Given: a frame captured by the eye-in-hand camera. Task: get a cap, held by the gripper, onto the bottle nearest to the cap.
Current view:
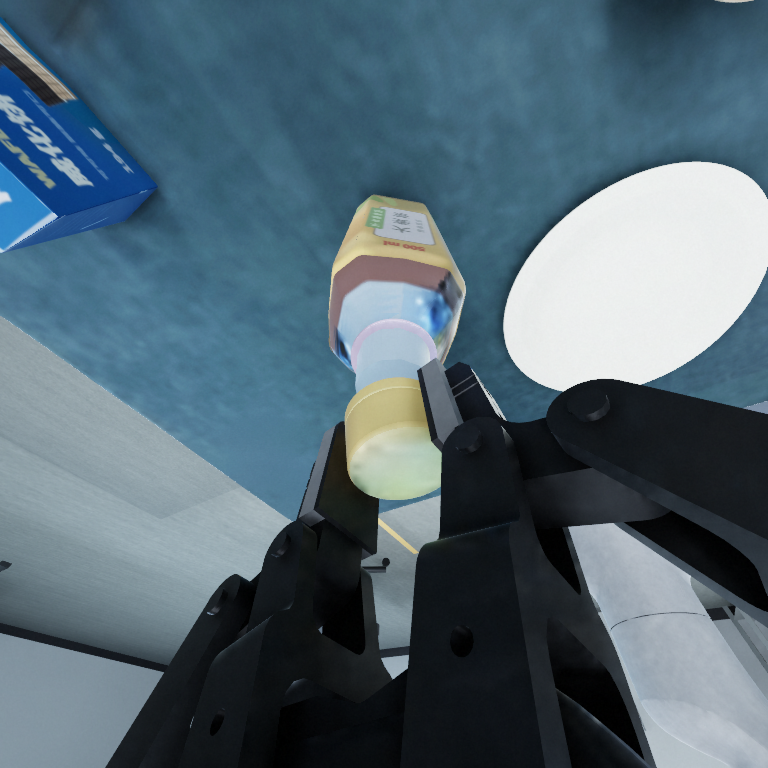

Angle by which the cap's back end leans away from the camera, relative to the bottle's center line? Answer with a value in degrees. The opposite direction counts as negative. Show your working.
If it were straight, the cap would be seen about 44° from end-on
It's seen about 43° from end-on
Its back end leans 44 - 43 = 1° towards the camera, so its leading end points away from the camera
So: -1

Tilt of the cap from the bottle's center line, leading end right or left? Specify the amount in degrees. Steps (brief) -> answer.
Leading end at x=394, y=416
20 mm back along its center line: x=403, y=465
If it were straight, that would be at x=393, y=467
The difference has a component of 9.8 px right
At about 3.62 px/mm, that's 9.8 / 3.62 = 2.7 mm
Its back end leans asin(2.7 / 20) = 8° that way, so its leading end points left
So: 8° left

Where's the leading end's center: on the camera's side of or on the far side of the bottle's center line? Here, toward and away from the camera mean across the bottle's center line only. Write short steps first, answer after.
Leading end at x=394, y=416, bottle at x=393, y=391
Gap along the axis ≈ 9.9 mm
Pushed straight on, it lands at x=394, y=397
Its miss has a component of 5.9 px away from the camera
Scale that way ≈ 2.2 px/mm
Offset = 5.9 / 2.2 = 2.7 mm
So: Far side

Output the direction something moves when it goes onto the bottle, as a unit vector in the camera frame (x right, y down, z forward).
[0.03, -0.62, 0.78]
